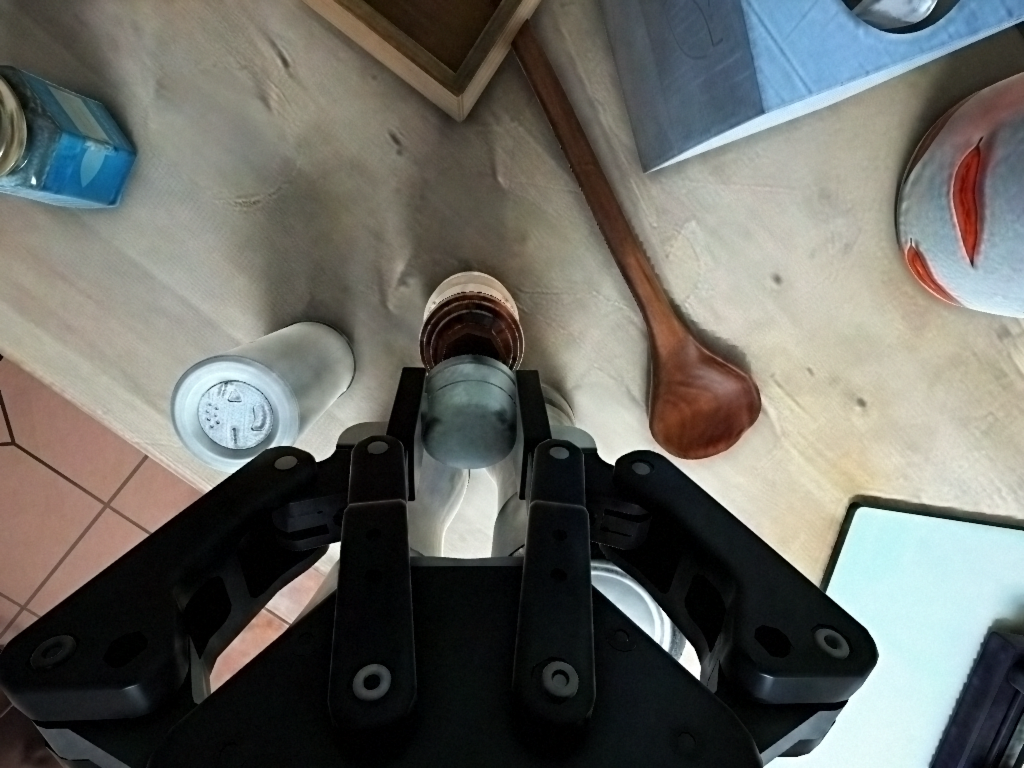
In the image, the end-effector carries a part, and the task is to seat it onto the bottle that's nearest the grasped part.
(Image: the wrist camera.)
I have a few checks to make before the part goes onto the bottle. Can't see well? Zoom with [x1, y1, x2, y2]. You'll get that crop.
[370, 270, 580, 480]
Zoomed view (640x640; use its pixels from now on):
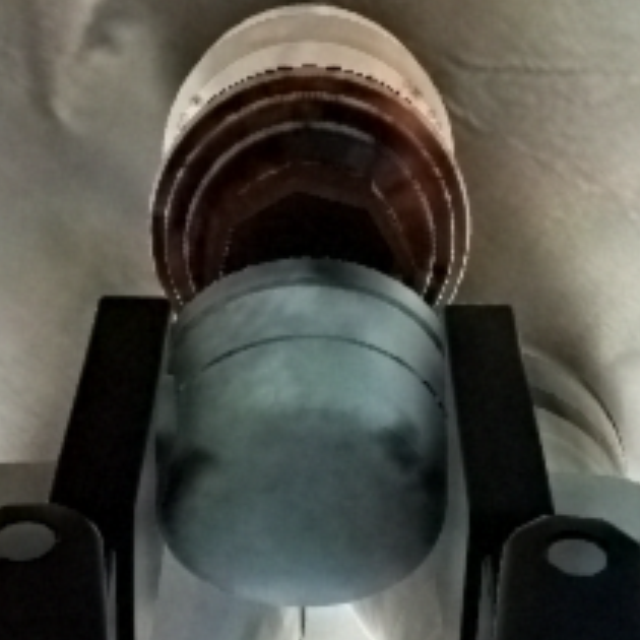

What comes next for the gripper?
Swing the part's back end 28.3° up in the image, pivoting on its leading end. Shift the part 4 mm up in the image. Then push it straight on.

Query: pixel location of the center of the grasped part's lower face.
(307, 368)

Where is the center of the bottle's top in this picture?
(309, 284)

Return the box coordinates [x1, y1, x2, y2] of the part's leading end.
[161, 253, 453, 469]

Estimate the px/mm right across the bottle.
8.9

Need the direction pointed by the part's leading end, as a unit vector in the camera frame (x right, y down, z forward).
[-0.04, -0.67, 0.74]

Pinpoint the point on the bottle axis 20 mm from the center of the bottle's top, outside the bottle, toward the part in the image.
(308, 324)
